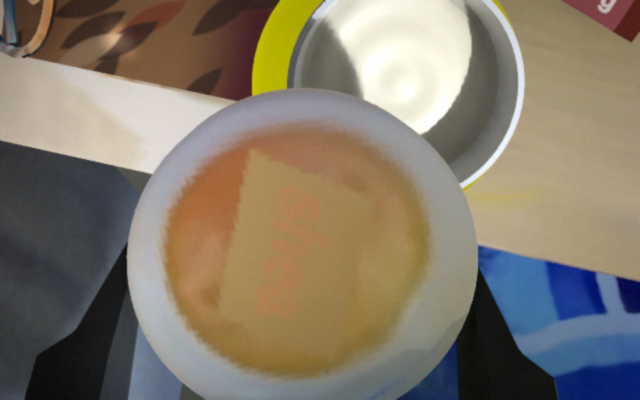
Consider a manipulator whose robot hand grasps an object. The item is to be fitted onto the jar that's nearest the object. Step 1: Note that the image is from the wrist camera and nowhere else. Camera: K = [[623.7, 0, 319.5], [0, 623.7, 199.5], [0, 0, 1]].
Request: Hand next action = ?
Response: Swing the object's back end 6° to the left, pivoting on its leading end. Shift the object 23.5 mm to the right and 30.2 mm toward the top of the picture. Then slide it straight on.
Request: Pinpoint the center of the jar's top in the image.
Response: [404, 91]
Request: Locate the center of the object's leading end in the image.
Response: [303, 247]
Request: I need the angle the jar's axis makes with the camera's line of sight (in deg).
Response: 7
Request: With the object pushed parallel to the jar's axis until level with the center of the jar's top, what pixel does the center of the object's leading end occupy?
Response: [315, 201]
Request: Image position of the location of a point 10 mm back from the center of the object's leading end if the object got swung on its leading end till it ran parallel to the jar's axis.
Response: [298, 264]
